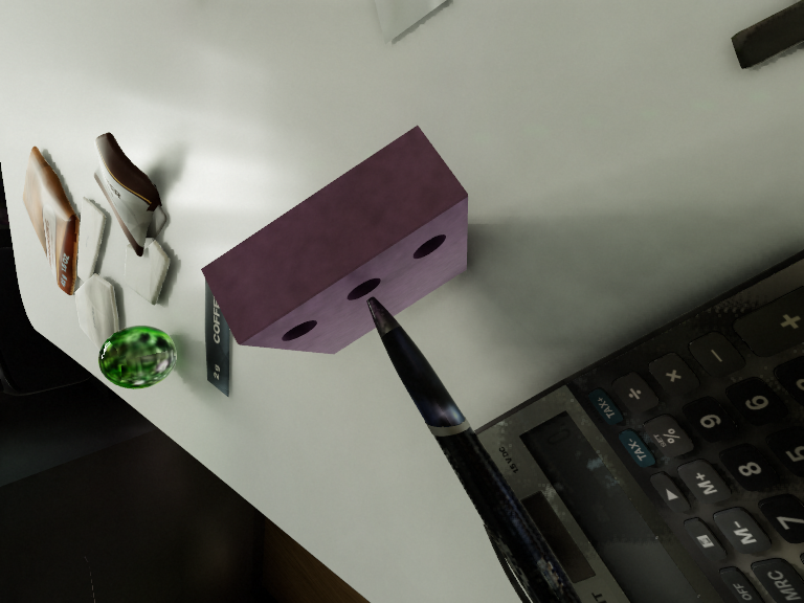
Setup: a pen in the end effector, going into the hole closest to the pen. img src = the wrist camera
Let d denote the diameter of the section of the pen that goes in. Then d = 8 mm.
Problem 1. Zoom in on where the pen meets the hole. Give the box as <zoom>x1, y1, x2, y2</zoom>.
<zoom>320, 250, 430, 360</zoom>
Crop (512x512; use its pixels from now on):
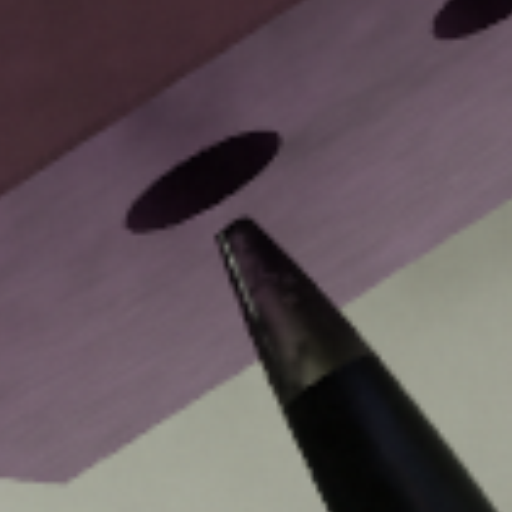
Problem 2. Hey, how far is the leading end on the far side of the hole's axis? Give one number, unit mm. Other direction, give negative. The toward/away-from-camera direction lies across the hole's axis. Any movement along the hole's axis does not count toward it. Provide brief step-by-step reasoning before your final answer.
Leading end at (233, 228), hole at (203, 182)
Gap along the axis ≈ 2.9 mm
Pushed straight in, it lands at (214, 197)
Its miss has a component of 18.7 px to the far side
Scale that way ≈ 3.95 px/mm
Offset = 18.7 / 3.95 = 4.7 mm
Answer: +4.7
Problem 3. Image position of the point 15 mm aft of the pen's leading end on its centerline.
(334, 391)
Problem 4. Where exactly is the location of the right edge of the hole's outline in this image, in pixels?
(280, 136)
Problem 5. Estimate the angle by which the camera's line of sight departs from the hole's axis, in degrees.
72
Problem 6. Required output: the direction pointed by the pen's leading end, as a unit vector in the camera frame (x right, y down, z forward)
[-0.52, -0.82, 0.25]
